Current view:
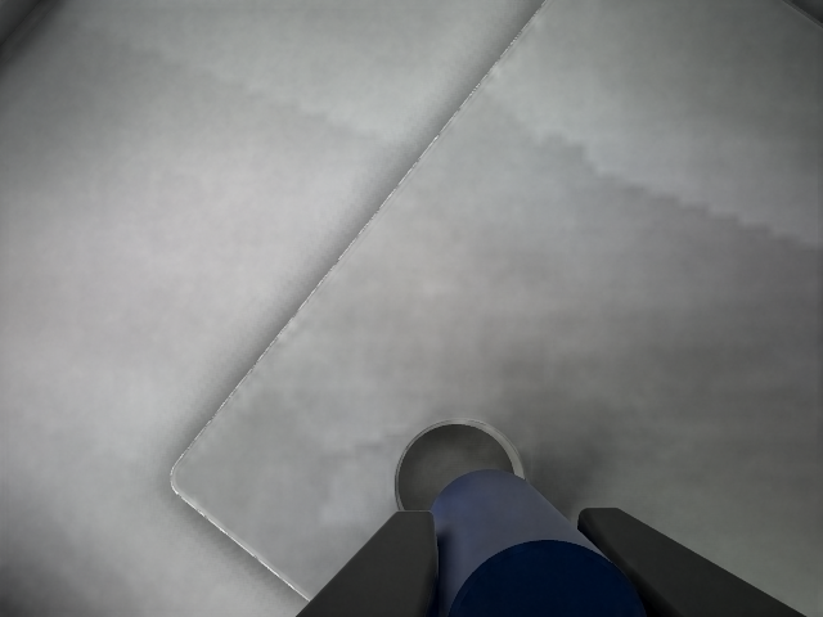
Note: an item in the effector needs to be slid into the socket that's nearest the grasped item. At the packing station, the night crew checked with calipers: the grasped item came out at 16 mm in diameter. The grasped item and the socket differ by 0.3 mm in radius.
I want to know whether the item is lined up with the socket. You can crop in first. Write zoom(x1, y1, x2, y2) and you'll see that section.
zoom(380, 307, 690, 617)
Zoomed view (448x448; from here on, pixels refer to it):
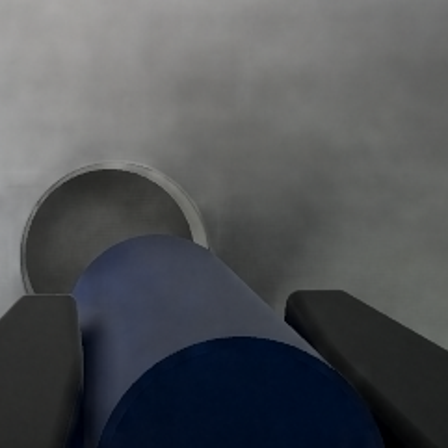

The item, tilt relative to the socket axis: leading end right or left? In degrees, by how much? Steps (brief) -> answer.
Leading end at [157, 326]
30 mm back along its center line: [198, 406]
If it were straight, that would be at [187, 356]
The difference has a component of 11.3 px right
At about 15.04 px/mm, that's 11.3 / 15.04 = 0.8 mm
Its rear end leans asin(0.8 / 30) = 2° that way, so its leading end points left
Answer: 2° left

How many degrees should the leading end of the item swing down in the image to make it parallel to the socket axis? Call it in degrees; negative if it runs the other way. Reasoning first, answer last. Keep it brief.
Leading end at [157, 326]
30 mm back along its center line: [198, 406]
If it were straight, that would be at [187, 356]
The difference has a component of 50.0 px down in the image
At about 15.46 px/mm, that's 50.0 / 15.46 = 3.2 mm
Its rear end leans asin(3.2 / 30) = 6° that way, so its leading end points up in the image
Answer: +6

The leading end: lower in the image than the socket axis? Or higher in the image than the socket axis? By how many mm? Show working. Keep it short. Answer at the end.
Leading end at [157, 326], socket at [114, 257]
Gap along the axis ≈ 2.7 mm
Pushed straight in, it lands at [155, 323]
Its miss has a component of 66.9 px down in the image
Scale that way ≈ 11.39 px/mm
Offset = 66.9 / 11.39 = 5.9 mm
Answer: 5.9 mm lower

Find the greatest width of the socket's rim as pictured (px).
190

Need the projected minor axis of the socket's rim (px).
185

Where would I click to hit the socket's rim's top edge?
[114, 162]

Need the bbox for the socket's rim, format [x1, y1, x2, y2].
[21, 163, 208, 352]

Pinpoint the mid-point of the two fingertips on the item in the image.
[160, 360]

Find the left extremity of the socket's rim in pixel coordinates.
[20, 257]

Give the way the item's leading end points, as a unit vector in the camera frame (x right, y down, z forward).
[-0.01, 0.05, 1.00]

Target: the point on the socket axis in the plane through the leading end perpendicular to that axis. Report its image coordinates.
[116, 257]

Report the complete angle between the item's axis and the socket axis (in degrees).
6
